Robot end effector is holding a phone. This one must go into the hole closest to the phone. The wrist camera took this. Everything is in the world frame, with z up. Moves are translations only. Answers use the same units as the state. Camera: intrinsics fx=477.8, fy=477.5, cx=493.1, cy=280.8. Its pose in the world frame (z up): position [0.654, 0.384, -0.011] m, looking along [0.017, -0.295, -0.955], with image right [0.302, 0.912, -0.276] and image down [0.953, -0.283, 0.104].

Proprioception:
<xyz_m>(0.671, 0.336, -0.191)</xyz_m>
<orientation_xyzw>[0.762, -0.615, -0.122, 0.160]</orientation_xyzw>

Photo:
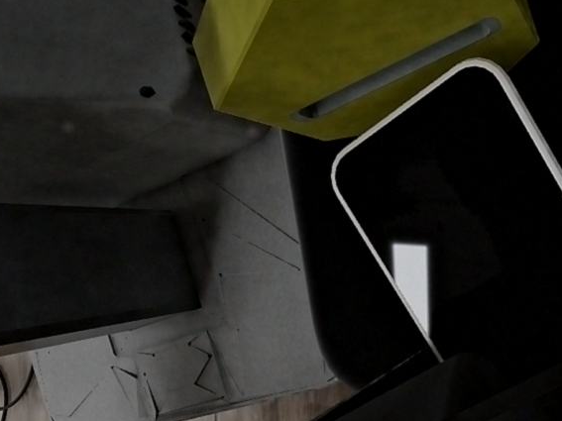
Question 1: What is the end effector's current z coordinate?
-0.191 m
